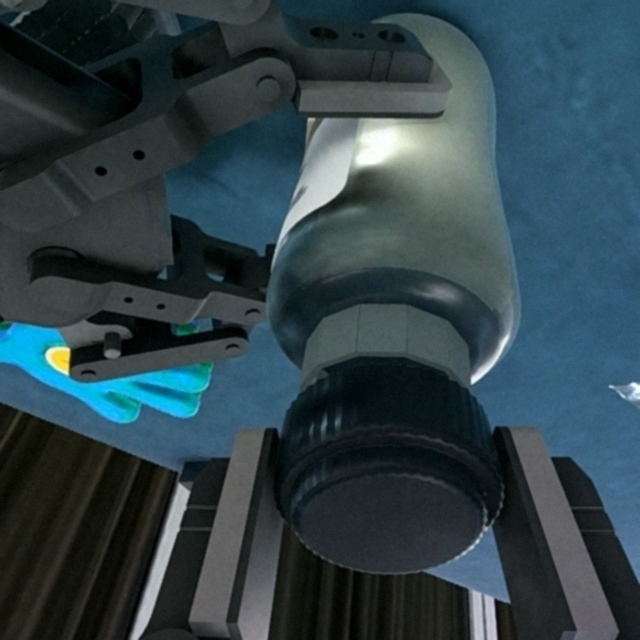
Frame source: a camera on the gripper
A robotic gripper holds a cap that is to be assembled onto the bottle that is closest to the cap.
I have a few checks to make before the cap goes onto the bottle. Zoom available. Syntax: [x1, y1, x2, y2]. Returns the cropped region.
[230, 300, 560, 630]
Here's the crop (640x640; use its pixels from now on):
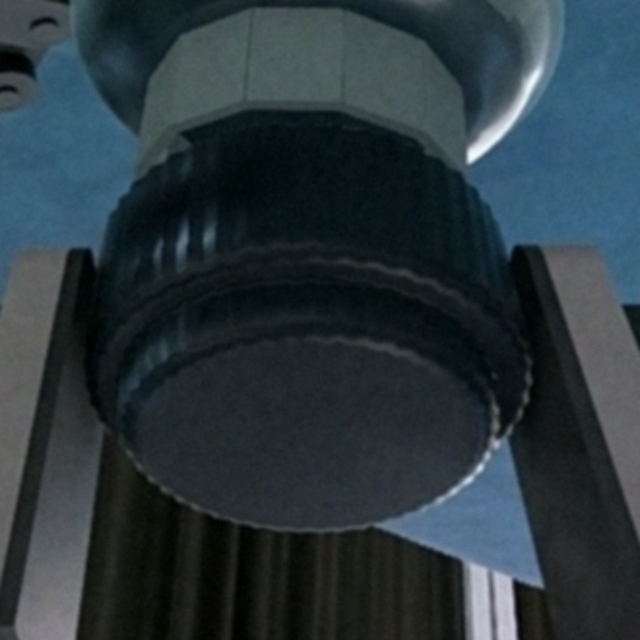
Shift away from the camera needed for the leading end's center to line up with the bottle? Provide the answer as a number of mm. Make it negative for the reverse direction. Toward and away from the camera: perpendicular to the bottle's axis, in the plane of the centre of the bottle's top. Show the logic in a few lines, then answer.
Leading end at [297, 266], bottle at [299, 198]
Gap along the axis ≈ 7.2 mm
Pushed straight on, it lands at [300, 206]
Its miss has a component of 7.8 px farther from the camera
Scale that way ≈ 4.85 px/mm
Offset = 7.8 / 4.85 = 1.6 mm
=> -1.6
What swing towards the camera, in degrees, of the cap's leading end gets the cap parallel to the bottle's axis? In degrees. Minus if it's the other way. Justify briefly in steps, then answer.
If it were straight, the cap would be seen about 62° from end-on
It's seen about 50° from end-on
Its rear end leans 62 - 50 = 12° closer to the camera, so its leading end points farther from the camera
=> 12
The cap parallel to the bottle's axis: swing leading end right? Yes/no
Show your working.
Leading end at [297, 266]
20 mm back along its center line: [308, 442]
If it were straight, that would be at [288, 462]
The difference has a component of 19.0 px right
At about 11.17 px/mm, that's 19.0 / 11.17 = 1.7 mm
Its rear end leans asin(1.7 / 20) = 5° that way, so its leading end points left
=> Yes
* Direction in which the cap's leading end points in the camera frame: [0.05, -0.61, 0.79]
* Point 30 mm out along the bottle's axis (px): [285, 488]
